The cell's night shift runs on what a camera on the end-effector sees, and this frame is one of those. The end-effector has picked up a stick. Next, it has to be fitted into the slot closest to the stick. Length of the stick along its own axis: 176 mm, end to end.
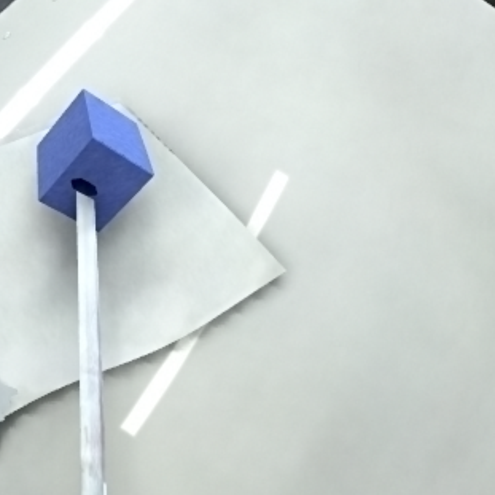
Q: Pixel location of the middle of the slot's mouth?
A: (84, 187)

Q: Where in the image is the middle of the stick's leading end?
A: (85, 195)

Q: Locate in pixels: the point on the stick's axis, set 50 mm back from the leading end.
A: (89, 307)

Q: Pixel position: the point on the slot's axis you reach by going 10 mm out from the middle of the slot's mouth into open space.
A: (86, 203)

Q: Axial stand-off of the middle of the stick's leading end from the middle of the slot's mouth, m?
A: 0.0023 m

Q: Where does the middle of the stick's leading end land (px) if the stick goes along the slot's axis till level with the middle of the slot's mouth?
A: (84, 192)

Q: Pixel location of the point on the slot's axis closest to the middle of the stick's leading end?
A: (84, 190)

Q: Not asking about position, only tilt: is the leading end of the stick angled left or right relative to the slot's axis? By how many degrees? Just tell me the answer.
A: right, 4°

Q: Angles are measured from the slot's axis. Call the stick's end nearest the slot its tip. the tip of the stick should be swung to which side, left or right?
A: left

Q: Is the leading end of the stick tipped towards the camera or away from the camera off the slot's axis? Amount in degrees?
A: towards, 7°

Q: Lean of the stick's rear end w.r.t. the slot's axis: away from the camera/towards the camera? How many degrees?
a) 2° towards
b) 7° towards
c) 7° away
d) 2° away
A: c

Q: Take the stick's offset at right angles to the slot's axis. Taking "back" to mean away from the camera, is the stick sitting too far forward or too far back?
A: too far back

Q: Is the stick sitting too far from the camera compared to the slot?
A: Yes

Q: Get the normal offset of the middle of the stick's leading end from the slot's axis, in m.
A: 0.0023 m
